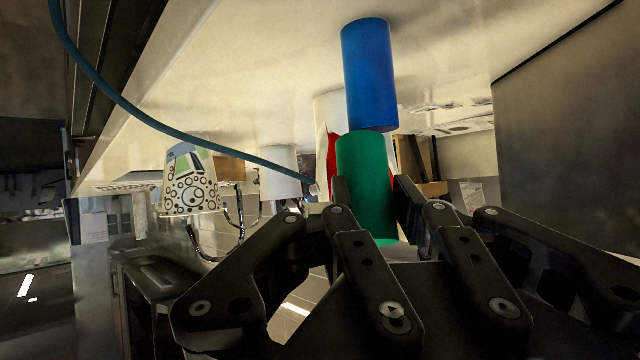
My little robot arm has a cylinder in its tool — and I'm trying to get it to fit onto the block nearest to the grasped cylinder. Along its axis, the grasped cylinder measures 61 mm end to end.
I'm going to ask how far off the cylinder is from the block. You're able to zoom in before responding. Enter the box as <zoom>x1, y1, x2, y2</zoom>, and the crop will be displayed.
<zoom>260, 100, 430, 270</zoom>
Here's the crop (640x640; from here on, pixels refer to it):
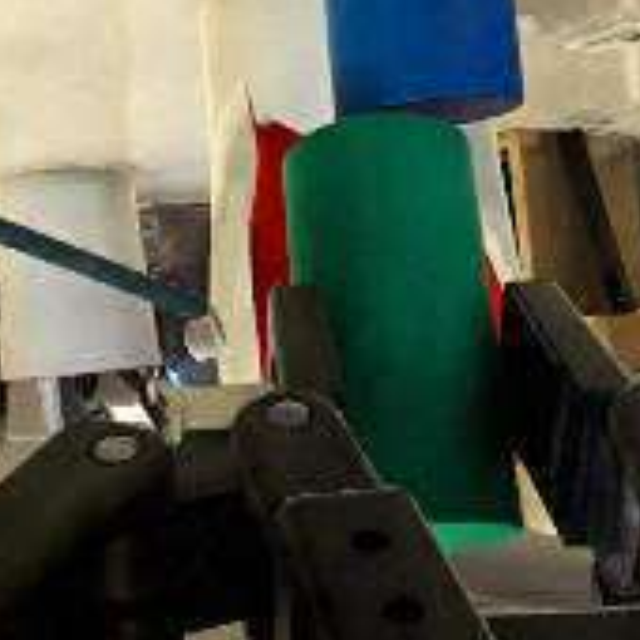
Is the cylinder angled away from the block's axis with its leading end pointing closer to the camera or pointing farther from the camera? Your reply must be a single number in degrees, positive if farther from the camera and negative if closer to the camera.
20
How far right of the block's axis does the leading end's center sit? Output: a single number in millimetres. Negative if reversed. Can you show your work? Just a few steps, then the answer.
Leading end at [375, 157], block at [428, 116]
Gap along the axis ≈ 5.5 mm
Pushed straight on, it lands at [372, 122]
Its miss has a component of 56.5 px left
Scale that way ≈ 6.4 px/mm
Offset = 56.5 / 6.4 = 8.8 mm
Answer: -8.8
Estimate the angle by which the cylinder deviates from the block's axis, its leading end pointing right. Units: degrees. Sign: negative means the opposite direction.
-1
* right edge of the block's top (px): [525, 105]
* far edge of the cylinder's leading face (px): [381, 196]
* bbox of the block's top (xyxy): [334, 96, 524, 133]
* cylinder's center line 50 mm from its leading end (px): [408, 467]
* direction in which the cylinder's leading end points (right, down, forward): [-0.05, -0.93, 0.35]
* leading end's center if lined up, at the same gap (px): [431, 151]
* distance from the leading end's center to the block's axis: 8.8 mm
